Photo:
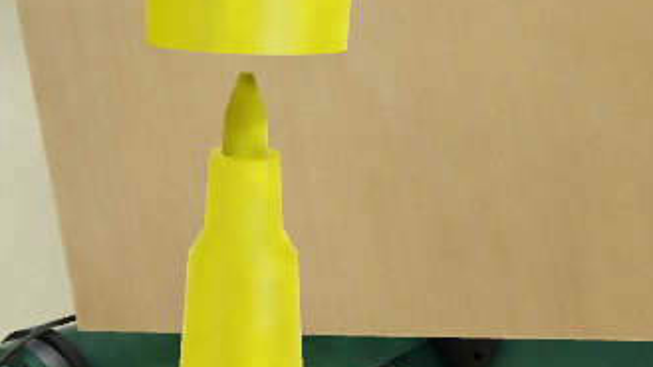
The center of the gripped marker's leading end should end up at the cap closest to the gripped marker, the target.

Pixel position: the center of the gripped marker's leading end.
(246, 73)
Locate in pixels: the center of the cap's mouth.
(246, 44)
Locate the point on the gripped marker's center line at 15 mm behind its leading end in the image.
(242, 265)
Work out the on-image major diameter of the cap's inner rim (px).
176
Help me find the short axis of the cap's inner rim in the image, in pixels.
15
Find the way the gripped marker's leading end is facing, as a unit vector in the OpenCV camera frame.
[0.02, -0.97, -0.26]
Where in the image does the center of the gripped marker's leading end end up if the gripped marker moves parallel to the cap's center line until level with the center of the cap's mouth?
(247, 37)
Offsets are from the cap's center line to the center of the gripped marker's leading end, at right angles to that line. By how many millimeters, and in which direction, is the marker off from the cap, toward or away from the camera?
6 mm away from the camera
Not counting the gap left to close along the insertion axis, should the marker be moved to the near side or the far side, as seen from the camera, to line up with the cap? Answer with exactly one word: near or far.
near
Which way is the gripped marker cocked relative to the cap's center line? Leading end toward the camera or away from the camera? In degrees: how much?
4° toward
